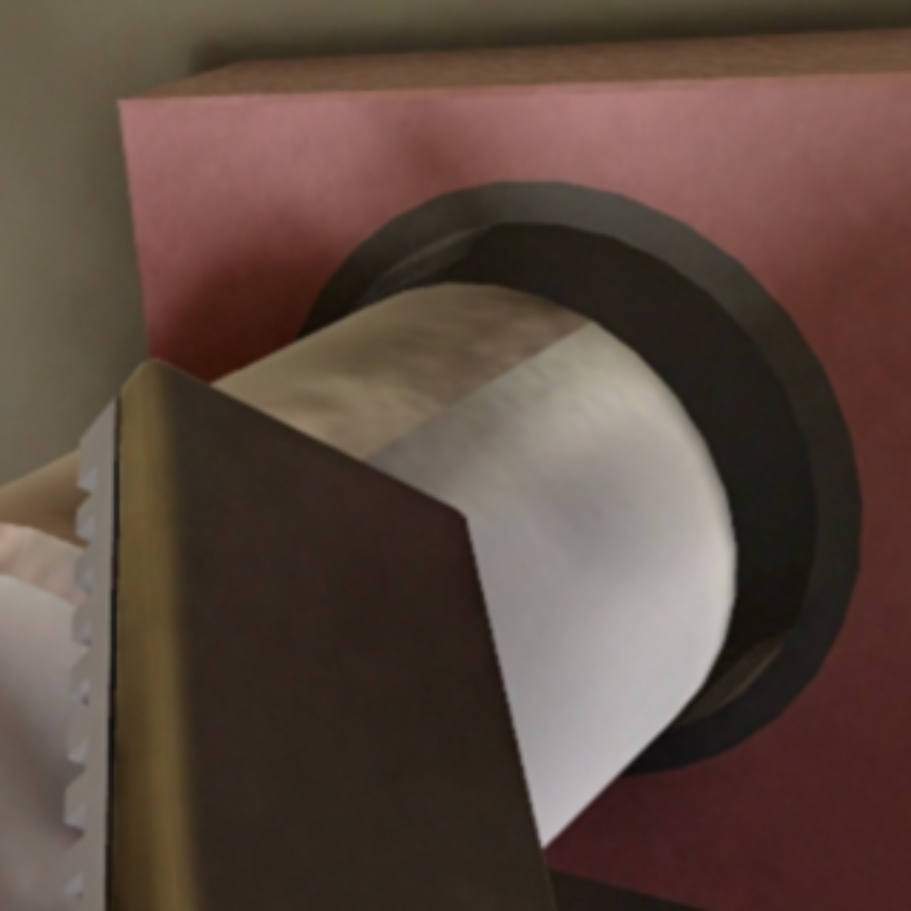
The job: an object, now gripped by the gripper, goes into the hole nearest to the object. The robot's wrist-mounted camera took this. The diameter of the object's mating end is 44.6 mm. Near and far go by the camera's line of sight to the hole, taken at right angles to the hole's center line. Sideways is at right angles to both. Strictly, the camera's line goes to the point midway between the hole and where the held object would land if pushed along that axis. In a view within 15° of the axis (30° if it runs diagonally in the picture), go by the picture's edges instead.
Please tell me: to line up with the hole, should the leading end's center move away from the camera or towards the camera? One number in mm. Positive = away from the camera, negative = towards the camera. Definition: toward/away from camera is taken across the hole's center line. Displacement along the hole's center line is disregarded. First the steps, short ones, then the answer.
Leading end at (490, 530), hole at (539, 495)
Gap along the axis ≈ 0.8 mm
Pushed straight in, it lands at (494, 527)
Its miss has a component of 55.4 px away from the camera
Scale that way ≈ 9.79 px/mm
Offset = 55.4 / 9.79 = 5.7 mm
Final answer: -5.7
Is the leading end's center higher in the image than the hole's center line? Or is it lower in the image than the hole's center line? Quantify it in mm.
0.0 mm
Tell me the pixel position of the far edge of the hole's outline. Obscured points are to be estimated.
(367, 615)
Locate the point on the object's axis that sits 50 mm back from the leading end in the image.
(133, 784)
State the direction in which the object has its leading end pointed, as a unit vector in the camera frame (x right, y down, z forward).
[0.66, -0.40, 0.64]
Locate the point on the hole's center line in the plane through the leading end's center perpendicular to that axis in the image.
(535, 498)
